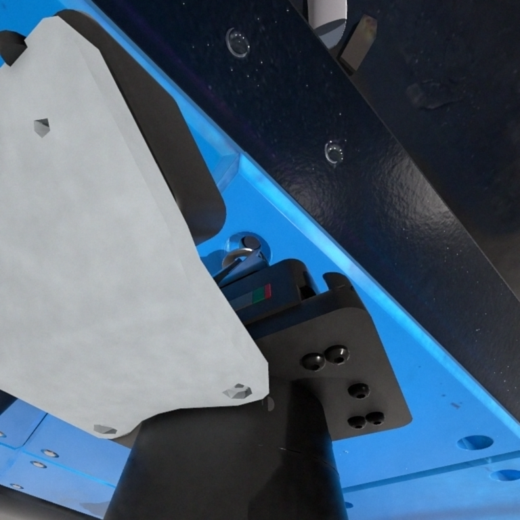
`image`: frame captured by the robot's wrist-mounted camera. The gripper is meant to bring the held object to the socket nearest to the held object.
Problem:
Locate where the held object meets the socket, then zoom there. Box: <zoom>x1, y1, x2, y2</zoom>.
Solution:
<zoom>180, 190, 280, 290</zoom>
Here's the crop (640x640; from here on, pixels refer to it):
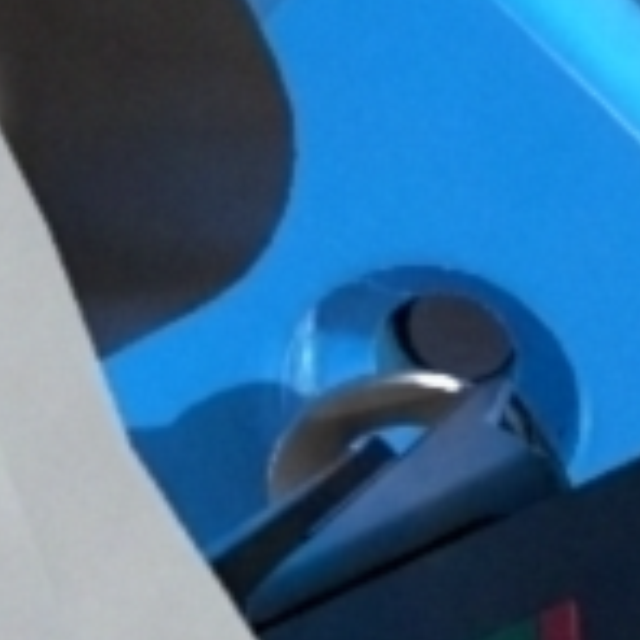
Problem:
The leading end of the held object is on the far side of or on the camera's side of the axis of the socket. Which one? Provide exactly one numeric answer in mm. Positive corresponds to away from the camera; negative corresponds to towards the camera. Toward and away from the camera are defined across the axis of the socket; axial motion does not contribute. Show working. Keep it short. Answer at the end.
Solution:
Leading end at (398, 477), socket at (427, 410)
Gap along the axis ≈ 21.8 mm
Pushed straight in, it lands at (427, 396)
Its miss has a component of 13.4 px towards the camera
Scale that way ≈ 6.74 px/mm
Offset = 13.4 / 6.74 = 2.0 mm
Answer: -2.0
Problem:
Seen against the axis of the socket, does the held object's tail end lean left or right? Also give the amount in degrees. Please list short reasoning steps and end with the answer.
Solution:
Leading end at (398, 477)
10 mm back along its center line: (408, 529)
If it were straight, that would be at (382, 522)
The difference has a component of 26.4 px right
At about 9.03 px/mm, that's 26.4 / 9.03 = 2.9 mm
Its tail end leans asin(2.9 / 10) = 17° that way, so its leading end points left
Answer: right, 17°
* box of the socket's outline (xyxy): [280, 266, 577, 540]
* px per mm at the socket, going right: 7.6
